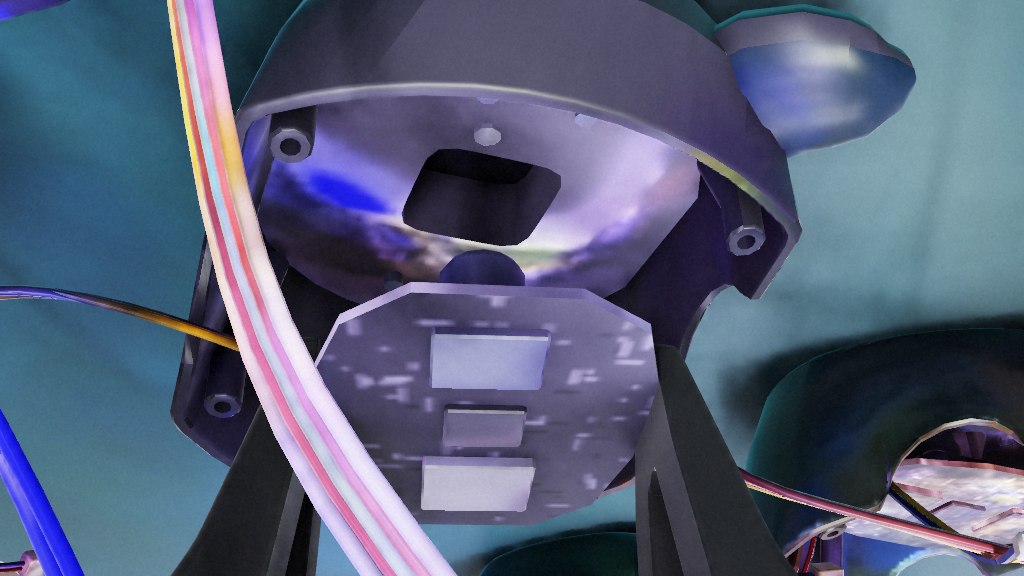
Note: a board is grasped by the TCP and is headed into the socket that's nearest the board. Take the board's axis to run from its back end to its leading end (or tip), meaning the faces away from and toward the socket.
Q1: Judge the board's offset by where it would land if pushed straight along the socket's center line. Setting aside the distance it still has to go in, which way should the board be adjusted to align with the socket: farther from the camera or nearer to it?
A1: Farther
